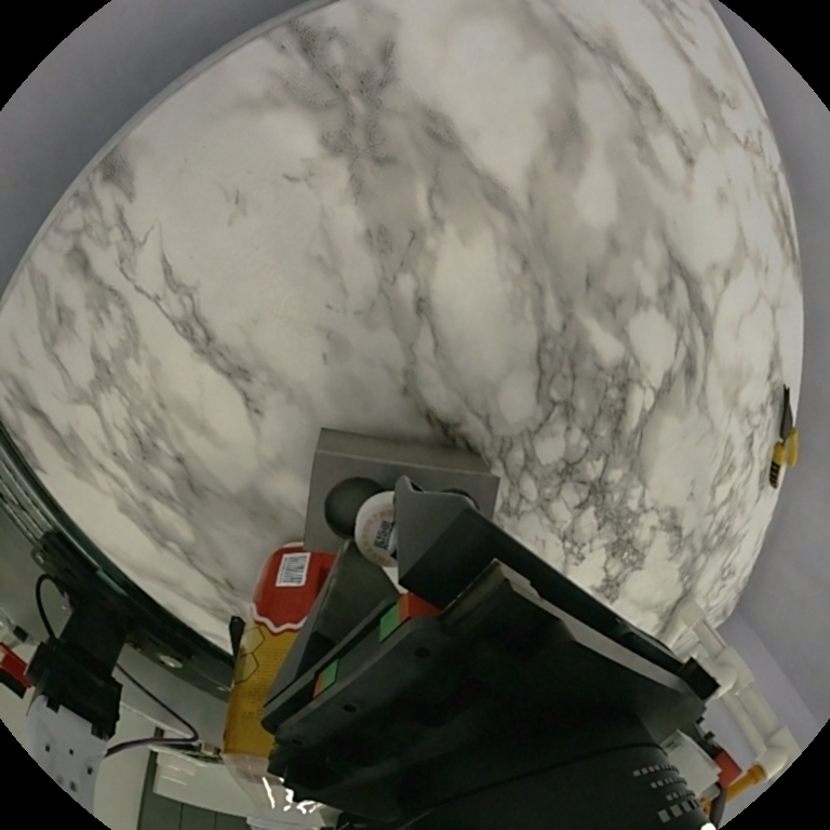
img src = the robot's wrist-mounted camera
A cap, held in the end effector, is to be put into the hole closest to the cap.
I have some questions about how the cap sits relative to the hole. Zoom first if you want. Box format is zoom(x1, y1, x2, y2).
zoom(280, 410, 500, 630)
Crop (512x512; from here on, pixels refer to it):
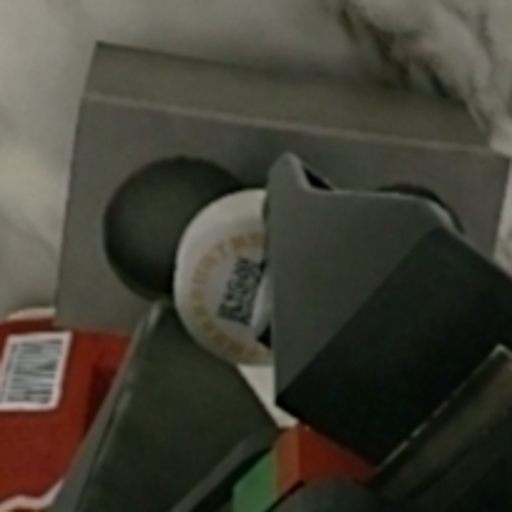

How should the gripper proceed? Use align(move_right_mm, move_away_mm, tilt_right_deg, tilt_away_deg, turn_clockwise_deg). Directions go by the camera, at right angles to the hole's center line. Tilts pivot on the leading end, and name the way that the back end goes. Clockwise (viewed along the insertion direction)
align(-11.7, -7.6, 11, -1, 0)
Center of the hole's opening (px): (181, 234)
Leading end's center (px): (261, 268)
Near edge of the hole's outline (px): (152, 161)
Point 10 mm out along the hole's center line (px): (185, 248)
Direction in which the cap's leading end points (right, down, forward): [-0.05, -0.10, 0.99]
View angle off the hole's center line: 17°
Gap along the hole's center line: 14 mm
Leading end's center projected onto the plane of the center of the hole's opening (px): (249, 246)
